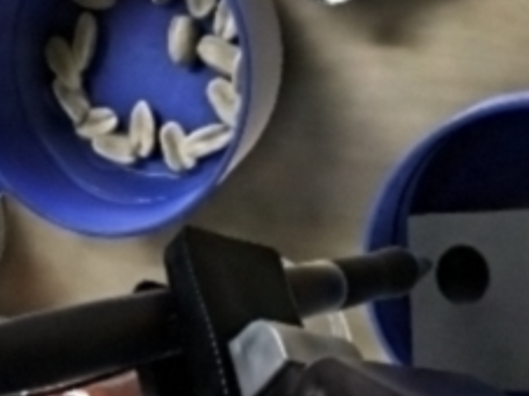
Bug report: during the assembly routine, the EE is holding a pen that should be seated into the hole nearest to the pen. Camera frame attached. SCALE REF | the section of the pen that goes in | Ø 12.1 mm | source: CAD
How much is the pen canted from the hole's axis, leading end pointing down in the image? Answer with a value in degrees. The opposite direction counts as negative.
-3.6
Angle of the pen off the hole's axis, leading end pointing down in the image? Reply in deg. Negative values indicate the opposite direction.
-3.6
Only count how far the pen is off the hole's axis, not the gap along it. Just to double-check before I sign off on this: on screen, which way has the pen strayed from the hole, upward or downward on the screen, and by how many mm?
Upward, 4 mm
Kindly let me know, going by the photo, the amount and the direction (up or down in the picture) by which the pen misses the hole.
Up, 4 mm
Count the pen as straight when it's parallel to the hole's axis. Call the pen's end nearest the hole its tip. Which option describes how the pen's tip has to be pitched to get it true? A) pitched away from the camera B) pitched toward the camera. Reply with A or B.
B
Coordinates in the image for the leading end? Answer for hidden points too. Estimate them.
(428,264)
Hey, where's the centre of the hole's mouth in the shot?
(462,275)
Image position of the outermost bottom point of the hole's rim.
(464,305)
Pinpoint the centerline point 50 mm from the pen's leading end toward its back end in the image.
(314,289)
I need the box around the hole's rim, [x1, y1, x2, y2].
[435, 244, 489, 305]
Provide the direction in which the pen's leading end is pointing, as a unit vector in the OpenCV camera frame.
[0.49, -0.15, 0.86]
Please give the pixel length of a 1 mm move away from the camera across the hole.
3.1
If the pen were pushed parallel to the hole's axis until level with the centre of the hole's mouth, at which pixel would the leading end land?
(462,261)
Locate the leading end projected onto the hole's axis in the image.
(427,279)
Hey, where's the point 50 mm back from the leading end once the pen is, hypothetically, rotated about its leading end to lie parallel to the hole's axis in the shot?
(302,275)
